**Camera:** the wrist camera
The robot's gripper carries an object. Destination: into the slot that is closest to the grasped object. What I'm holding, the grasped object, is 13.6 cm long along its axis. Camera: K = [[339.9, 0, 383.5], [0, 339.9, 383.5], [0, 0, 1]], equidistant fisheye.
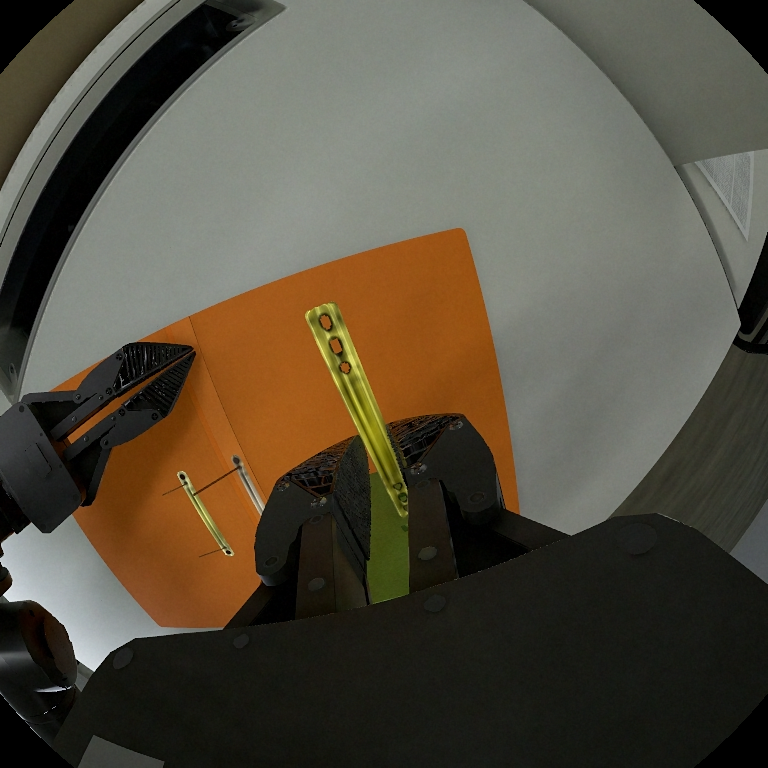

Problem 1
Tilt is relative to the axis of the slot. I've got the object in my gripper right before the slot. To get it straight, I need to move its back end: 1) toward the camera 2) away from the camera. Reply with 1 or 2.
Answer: 2
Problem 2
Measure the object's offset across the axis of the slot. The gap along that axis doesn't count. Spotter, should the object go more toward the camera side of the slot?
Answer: Yes
